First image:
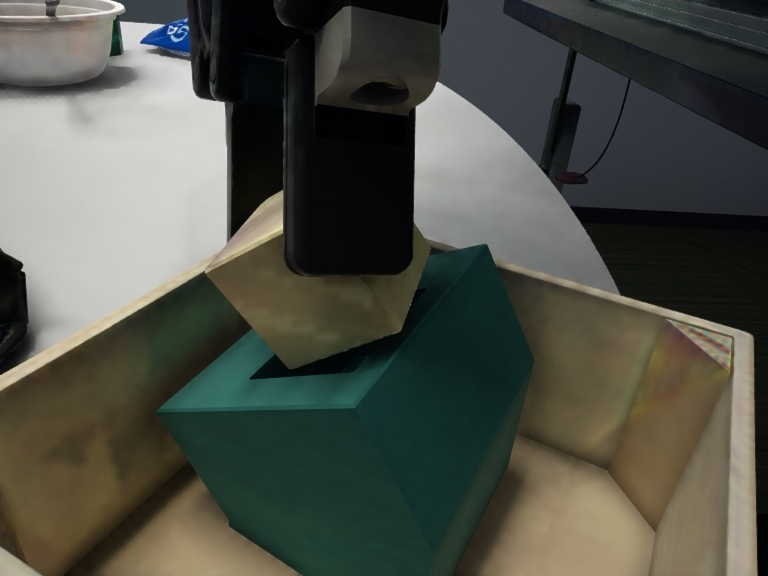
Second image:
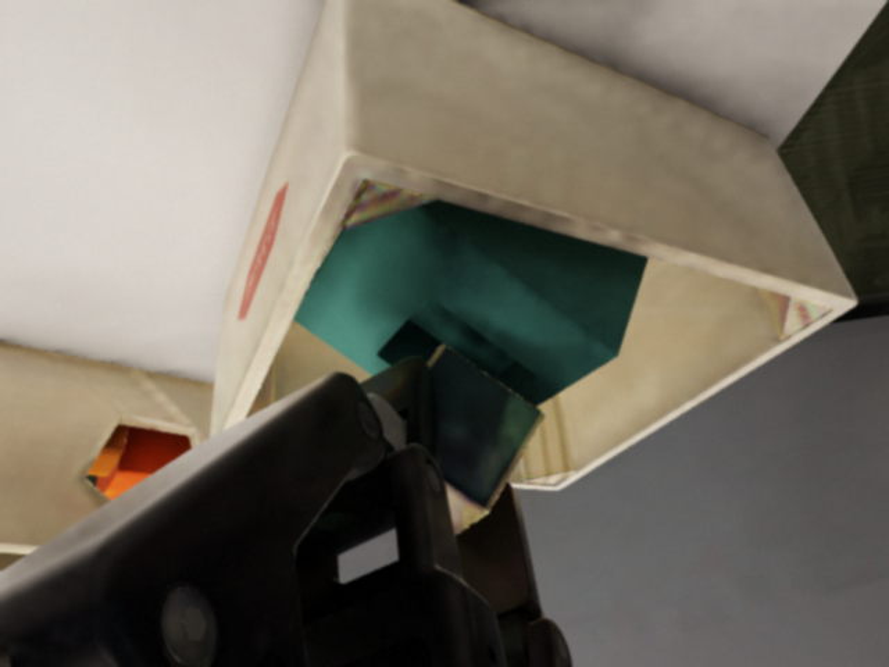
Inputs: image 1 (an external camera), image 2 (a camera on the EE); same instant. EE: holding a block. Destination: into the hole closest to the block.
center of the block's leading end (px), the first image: (363, 308)
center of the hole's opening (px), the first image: (338, 333)
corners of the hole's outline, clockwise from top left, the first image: (247, 379), (327, 304), (427, 287), (353, 372)
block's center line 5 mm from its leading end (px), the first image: (350, 291)
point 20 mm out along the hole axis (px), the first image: (297, 256)
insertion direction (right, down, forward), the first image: [0.41, 0.85, 0.32]
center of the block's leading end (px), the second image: (477, 399)
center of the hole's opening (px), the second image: (451, 365)
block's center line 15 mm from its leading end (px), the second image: (445, 447)
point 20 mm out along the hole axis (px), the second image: (419, 426)
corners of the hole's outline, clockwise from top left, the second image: (429, 295), (538, 376), (470, 422), (375, 354)
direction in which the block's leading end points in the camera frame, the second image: [0.52, -0.69, 0.50]
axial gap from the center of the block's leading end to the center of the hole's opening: 5 mm
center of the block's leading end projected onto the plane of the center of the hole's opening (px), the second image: (483, 385)
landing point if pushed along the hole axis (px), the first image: (372, 327)

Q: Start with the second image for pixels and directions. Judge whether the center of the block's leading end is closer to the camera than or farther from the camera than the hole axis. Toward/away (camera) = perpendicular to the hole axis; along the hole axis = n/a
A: farther

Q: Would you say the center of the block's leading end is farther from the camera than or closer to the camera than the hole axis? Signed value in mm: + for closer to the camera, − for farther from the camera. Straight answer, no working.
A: -2

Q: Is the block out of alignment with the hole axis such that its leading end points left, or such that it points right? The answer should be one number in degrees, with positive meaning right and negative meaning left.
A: 7

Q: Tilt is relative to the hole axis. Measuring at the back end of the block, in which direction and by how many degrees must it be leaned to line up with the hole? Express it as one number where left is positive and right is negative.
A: -7°

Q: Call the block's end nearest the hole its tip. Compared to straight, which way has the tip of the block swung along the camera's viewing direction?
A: Toward the camera

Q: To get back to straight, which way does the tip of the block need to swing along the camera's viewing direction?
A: Away from the camera

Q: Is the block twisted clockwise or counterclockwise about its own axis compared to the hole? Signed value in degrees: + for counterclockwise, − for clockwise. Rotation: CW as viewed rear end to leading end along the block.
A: 11

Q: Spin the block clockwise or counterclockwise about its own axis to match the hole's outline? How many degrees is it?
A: clockwise, 11°
